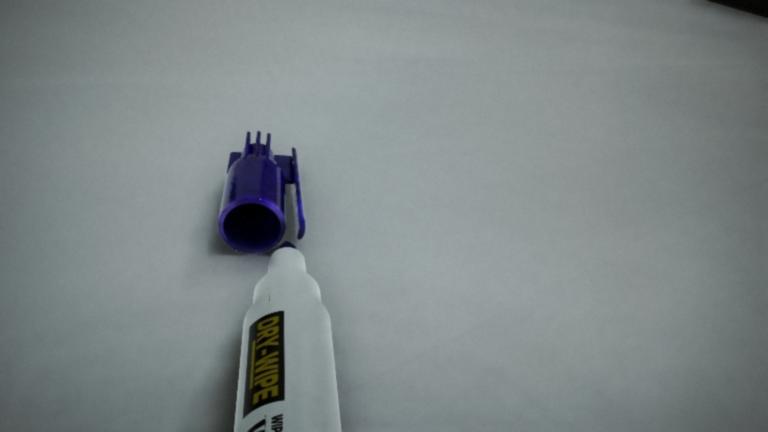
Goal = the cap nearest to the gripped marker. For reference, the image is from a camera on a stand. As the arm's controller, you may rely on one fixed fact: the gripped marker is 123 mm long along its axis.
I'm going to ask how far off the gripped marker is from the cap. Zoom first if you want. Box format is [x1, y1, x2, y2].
[210, 130, 400, 320]
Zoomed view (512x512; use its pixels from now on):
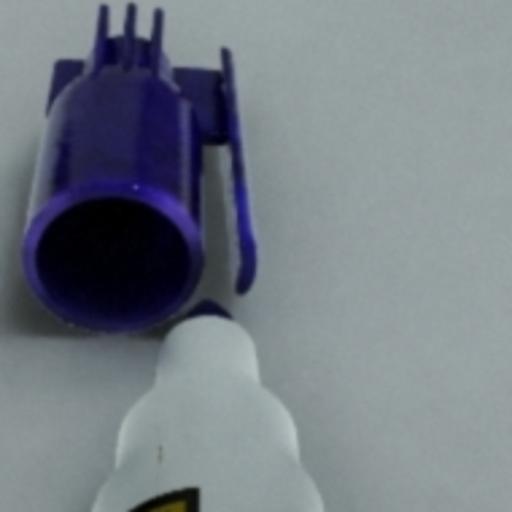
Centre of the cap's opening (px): [113, 262]
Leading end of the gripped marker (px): [207, 306]
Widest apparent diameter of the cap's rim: 155 px
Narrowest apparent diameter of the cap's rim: 128 px
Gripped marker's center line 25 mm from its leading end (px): [208, 495]
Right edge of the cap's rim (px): [190, 264]
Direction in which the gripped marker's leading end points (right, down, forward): [-0.14, -0.47, 0.87]
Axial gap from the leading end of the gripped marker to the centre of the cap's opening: 12.5 mm
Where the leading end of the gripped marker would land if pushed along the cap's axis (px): [207, 225]
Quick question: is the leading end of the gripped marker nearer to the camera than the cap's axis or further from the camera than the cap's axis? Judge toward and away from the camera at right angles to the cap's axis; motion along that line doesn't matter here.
Nearer
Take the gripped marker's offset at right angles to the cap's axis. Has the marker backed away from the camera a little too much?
No
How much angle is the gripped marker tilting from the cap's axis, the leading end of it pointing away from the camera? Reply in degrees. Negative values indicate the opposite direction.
+3.7
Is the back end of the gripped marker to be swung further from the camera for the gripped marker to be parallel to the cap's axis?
Yes
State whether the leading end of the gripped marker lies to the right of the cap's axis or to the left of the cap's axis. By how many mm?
Right, 7.8 mm
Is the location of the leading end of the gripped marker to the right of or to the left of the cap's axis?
Right
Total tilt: 3.7°
